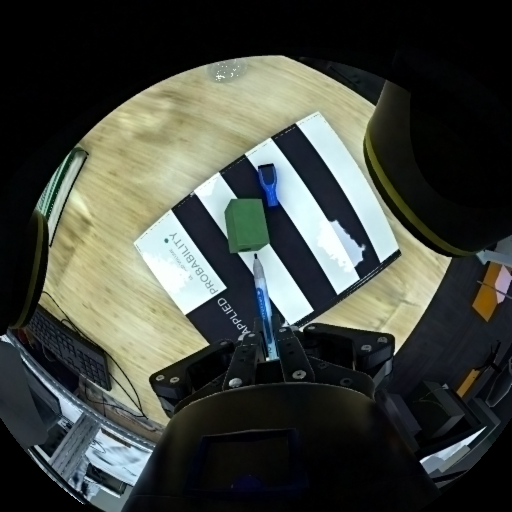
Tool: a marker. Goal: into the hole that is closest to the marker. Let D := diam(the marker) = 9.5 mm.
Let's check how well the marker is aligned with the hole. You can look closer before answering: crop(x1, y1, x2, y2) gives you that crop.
crop(190, 210, 290, 310)
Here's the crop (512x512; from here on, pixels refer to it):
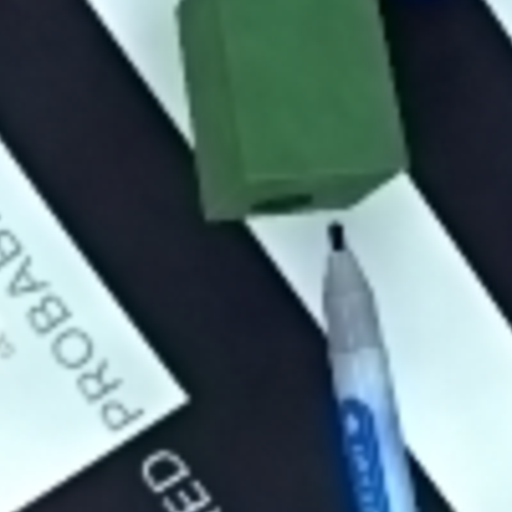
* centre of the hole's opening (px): (282, 203)
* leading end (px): (334, 222)
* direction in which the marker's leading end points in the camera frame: [-0.18, -0.97, 0.16]
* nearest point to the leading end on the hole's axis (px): (287, 233)
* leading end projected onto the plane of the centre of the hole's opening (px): (329, 191)
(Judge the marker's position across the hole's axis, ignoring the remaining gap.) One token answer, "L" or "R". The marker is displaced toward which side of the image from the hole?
R
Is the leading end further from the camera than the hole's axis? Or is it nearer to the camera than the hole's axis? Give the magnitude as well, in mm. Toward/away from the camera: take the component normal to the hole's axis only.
Hard to tell from this view: probably between 18.0 mm nearer and 1.0 mm nearer. I'd look again from closer, or from another side.
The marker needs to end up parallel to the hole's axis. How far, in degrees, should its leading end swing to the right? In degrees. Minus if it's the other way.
1
